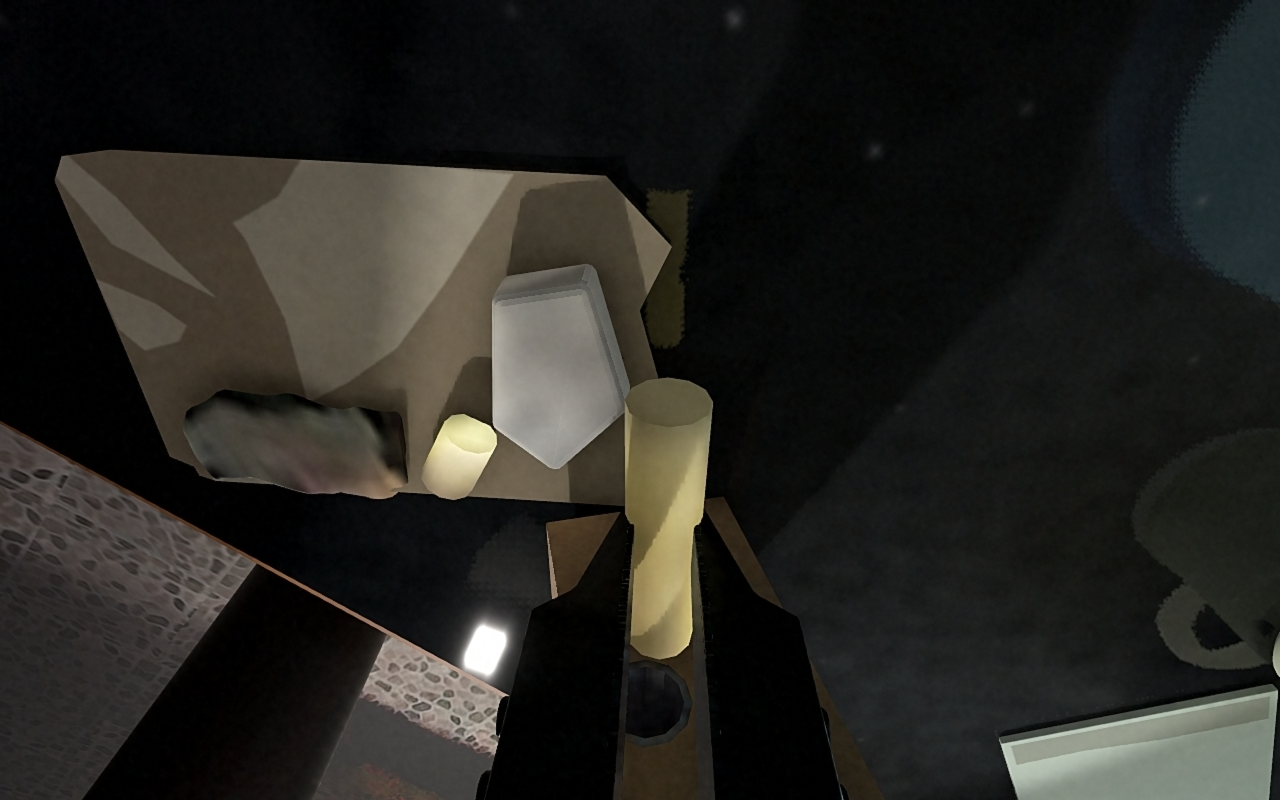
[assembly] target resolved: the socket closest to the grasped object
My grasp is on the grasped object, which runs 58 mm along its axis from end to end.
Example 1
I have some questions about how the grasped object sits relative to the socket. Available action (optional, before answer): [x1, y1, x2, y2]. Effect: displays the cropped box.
[480, 420, 830, 770]
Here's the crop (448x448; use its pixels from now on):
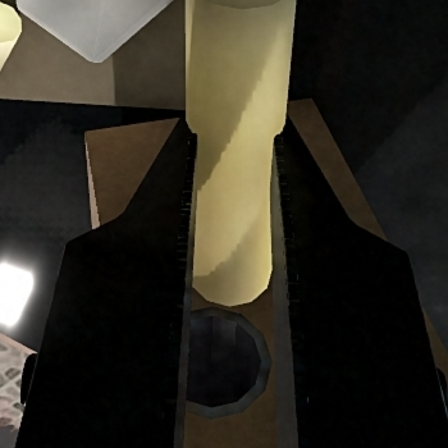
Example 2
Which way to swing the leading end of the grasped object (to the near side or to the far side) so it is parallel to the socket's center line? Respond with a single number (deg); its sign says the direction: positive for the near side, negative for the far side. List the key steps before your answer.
If it were straight, the grasped object would be seen about 38° from end-on
It's seen about 36° from end-on
Its tail end leans 38 - 36 = 2° to the near side, so its leading end points to the far side
=> 2
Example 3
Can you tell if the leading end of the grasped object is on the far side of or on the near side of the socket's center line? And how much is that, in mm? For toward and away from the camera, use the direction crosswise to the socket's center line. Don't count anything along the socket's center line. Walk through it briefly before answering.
Leading end at (229, 268), socket at (212, 359)
Gap along the axis ≈ 20.9 mm
Pushed straight in, it lands at (224, 344)
Its miss has a component of 15.5 px to the far side
Scale that way ≈ 5.26 px/mm
Offset = 15.5 / 5.26 = 2.9 mm
=> 2.9 mm to the far side
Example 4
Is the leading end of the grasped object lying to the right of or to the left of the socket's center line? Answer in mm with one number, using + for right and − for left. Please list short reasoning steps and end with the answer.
Leading end at (229, 268), socket at (212, 359)
Gap along the axis ≈ 20.9 mm
Pushed straight in, it lands at (224, 344)
Its miss has a component of 11.9 px right
Scale that way ≈ 5.67 px/mm
Offset = 11.9 / 5.67 = 2.1 mm
=> 2.1
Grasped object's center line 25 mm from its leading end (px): (233, 162)
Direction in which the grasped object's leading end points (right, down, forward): [-0.01, 0.83, 0.56]
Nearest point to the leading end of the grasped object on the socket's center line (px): (215, 282)
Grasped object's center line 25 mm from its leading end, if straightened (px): (235, 157)
